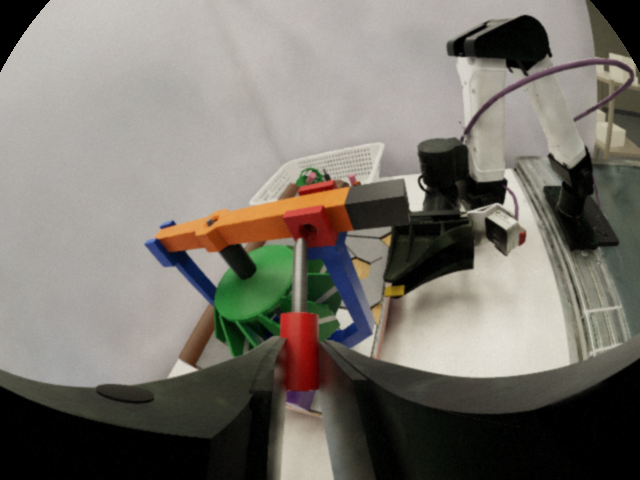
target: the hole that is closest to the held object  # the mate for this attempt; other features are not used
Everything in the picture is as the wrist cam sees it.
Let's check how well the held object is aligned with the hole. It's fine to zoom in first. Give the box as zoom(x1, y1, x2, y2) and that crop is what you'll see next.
zoom(240, 180, 350, 290)
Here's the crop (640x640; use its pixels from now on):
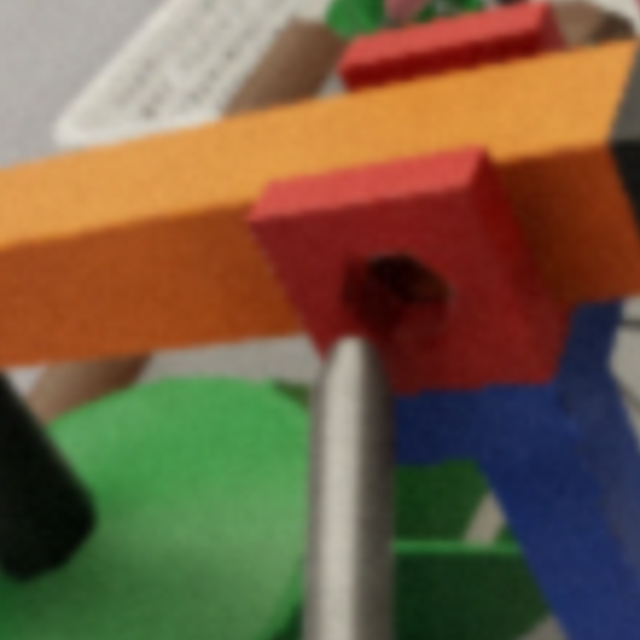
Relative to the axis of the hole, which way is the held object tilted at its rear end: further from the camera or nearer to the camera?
further
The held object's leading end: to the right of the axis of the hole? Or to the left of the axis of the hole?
left
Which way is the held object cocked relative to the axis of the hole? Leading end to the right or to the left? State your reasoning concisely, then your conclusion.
Leading end at (353, 345)
20 mm back along its center line: (347, 611)
If it were straight, that would be at (257, 556)
The difference has a component of 106.5 px to the right
At about 15.23 px/mm, that's 106.5 / 15.23 = 7.0 mm
Its rear end leans asin(7.0 / 20) = 20° that way, so its leading end points to the left
So: left
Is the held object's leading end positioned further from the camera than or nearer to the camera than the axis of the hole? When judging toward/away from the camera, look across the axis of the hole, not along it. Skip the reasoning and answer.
further
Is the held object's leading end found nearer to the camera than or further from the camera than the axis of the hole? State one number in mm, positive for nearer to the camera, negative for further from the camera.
-3.4
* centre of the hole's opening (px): (398, 300)
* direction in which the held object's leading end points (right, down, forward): [-0.01, -0.90, 0.44]
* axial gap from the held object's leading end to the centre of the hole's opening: 2.6 mm
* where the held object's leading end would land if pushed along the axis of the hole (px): (364, 321)
